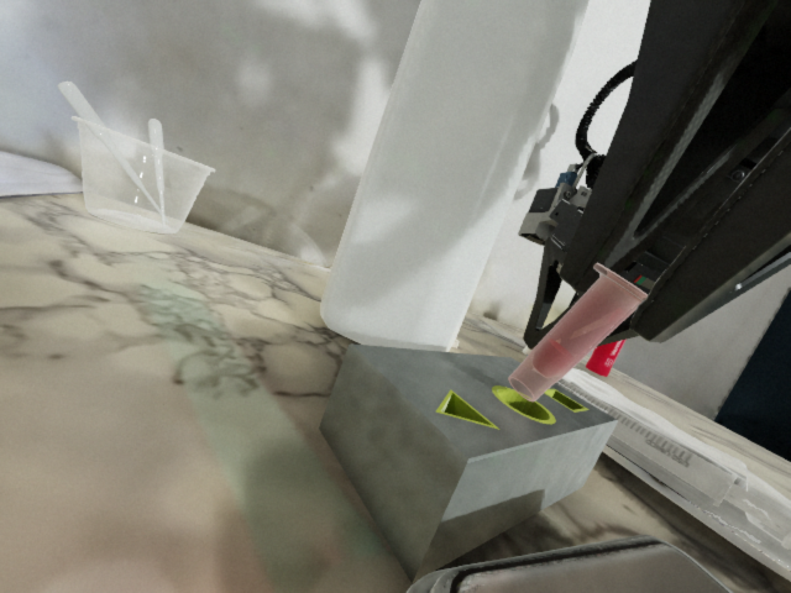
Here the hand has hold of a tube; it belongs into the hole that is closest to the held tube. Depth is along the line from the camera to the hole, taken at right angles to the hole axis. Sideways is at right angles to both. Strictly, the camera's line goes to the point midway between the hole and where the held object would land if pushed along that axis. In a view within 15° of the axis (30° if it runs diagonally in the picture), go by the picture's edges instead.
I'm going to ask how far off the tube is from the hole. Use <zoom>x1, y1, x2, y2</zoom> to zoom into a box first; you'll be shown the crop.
<zoom>420, 230, 670, 480</zoom>
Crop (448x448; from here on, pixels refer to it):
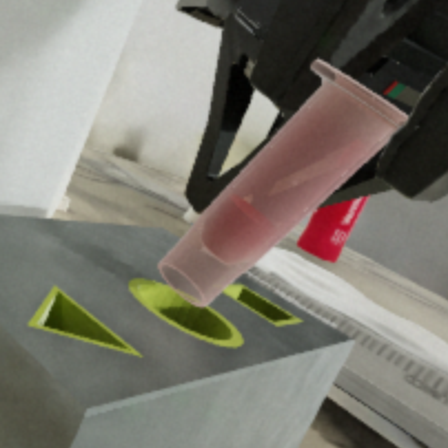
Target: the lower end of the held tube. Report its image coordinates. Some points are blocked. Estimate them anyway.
(182, 283)
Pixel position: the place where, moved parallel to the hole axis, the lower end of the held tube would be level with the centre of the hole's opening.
(173, 302)
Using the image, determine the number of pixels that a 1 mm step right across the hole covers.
8.4
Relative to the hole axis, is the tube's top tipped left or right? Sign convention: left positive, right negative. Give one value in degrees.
-17
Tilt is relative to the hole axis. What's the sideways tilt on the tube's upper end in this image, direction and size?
Right, 17°
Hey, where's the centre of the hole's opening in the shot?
(184, 310)
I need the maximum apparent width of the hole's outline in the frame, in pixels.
105 px
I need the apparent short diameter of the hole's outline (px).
28 px
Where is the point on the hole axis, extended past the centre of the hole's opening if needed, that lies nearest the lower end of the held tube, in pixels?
(192, 291)
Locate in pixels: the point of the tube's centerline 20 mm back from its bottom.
(291, 175)
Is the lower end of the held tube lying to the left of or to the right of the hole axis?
left
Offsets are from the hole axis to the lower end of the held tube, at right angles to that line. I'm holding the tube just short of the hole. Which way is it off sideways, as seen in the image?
Left.
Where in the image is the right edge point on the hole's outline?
(232, 336)
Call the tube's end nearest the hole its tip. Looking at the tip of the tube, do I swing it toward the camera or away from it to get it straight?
Toward
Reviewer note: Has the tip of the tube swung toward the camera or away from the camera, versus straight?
The tip has swung 5° away from the camera.
